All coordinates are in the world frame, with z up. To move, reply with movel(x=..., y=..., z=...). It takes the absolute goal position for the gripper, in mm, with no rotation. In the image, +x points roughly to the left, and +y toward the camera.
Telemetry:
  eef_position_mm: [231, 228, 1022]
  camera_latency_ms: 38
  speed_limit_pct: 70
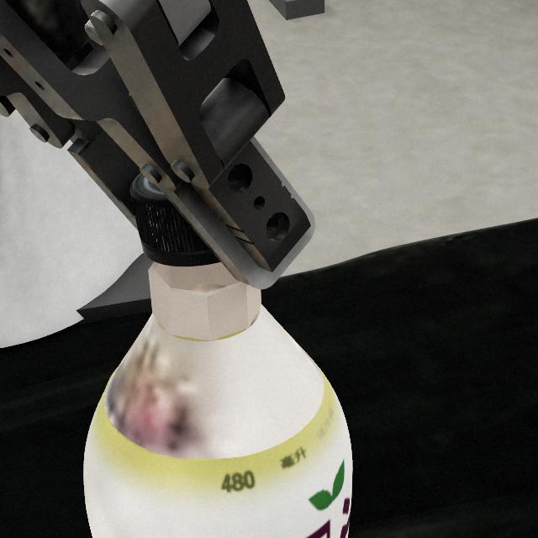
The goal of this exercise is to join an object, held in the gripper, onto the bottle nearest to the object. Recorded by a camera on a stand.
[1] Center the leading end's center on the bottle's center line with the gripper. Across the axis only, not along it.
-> movel(x=233, y=231, z=1022)

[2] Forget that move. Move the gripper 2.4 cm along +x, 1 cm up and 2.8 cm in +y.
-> movel(x=255, y=256, z=1032)
